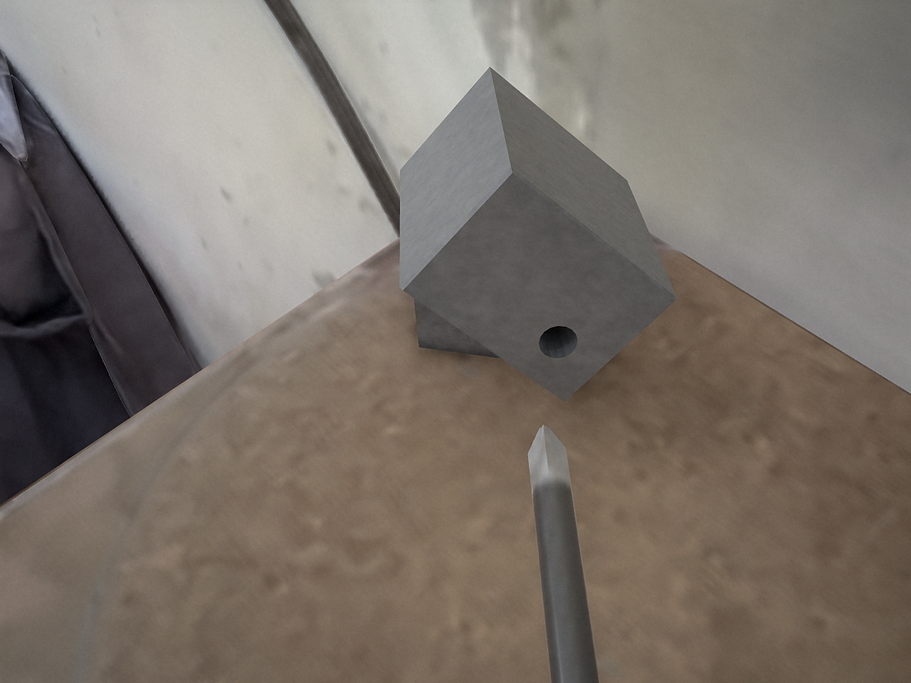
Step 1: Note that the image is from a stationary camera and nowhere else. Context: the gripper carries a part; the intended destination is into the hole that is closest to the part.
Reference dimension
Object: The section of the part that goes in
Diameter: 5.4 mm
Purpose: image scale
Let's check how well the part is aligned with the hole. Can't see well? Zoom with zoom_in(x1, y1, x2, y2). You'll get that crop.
zoom_in(310, 190, 740, 620)
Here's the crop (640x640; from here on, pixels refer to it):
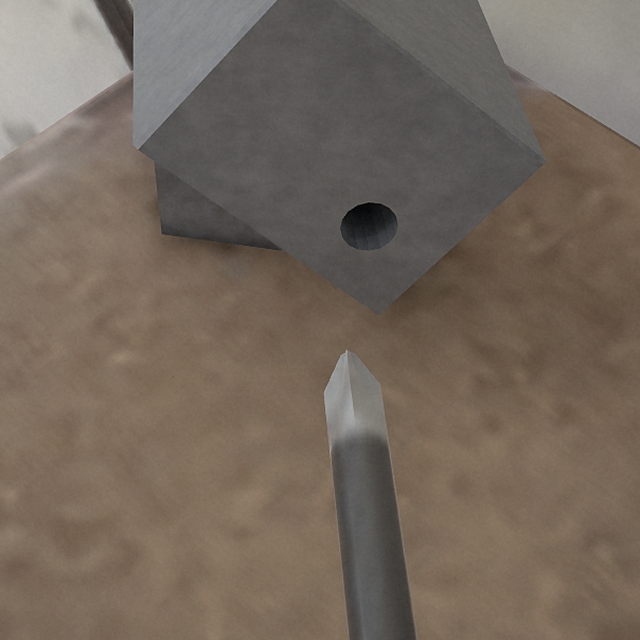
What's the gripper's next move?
Swing the part's back end 2° right, pivoting on its leading end. Move the part 5 mm right and 4 mm to the far side. Then push it straight in.
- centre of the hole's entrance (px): (369, 226)
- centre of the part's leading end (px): (347, 353)
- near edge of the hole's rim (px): (364, 203)
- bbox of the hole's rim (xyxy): [339, 202, 398, 250]
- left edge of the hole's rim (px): (340, 232)
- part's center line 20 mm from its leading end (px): (366, 505)
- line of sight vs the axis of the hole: 35°
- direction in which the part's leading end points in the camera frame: [-0.01, -0.59, 0.81]
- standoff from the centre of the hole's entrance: 27 mm
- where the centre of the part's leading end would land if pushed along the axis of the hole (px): (320, 202)
